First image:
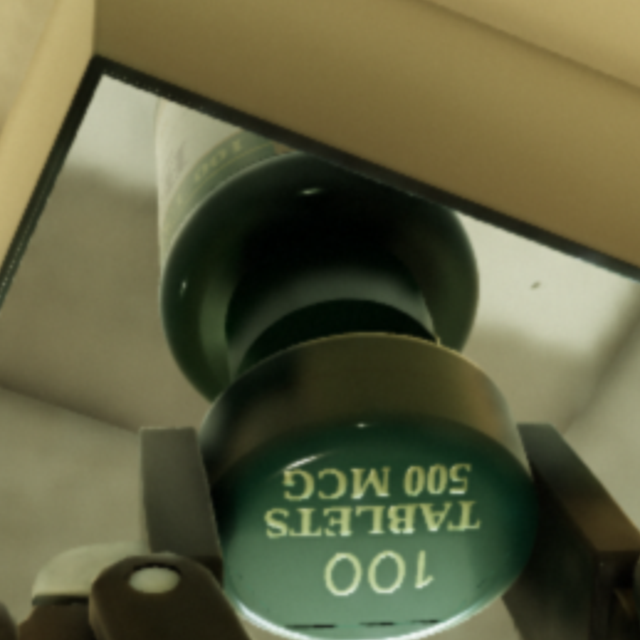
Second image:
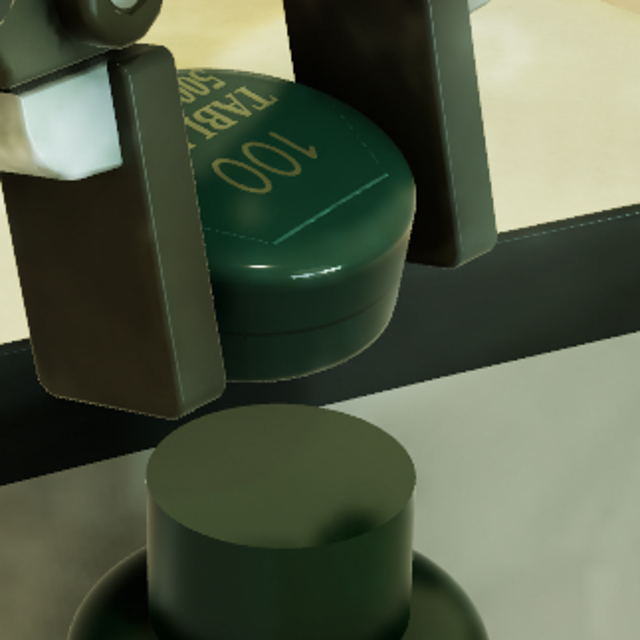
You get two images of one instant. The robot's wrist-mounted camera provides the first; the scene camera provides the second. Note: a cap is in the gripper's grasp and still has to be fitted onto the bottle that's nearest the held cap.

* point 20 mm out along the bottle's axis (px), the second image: (282, 319)
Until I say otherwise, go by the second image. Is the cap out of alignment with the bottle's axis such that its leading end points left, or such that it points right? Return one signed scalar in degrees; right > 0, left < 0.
-6
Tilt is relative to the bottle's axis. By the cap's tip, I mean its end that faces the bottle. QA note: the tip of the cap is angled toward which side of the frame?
Left
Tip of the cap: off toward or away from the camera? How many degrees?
Away, 7°
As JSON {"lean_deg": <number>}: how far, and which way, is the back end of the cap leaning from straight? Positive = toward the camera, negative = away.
{"lean_deg": 7}
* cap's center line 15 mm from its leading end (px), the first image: (369, 546)
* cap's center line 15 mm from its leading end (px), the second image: (235, 162)
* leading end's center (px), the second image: (219, 276)
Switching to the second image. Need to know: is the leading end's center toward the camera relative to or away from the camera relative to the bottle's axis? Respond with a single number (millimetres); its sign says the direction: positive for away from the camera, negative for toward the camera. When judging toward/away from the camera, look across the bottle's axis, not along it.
3.5
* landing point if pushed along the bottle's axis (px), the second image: (220, 456)
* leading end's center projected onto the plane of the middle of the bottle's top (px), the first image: (329, 347)
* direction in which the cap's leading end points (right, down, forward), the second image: [-0.15, 0.75, 0.64]
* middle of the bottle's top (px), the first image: (340, 392)
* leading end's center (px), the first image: (353, 450)
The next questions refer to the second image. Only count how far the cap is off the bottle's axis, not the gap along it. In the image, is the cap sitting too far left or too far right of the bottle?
Left
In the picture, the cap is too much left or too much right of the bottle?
Too much left
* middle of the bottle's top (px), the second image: (281, 473)
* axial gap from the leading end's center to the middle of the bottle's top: 23.4 mm
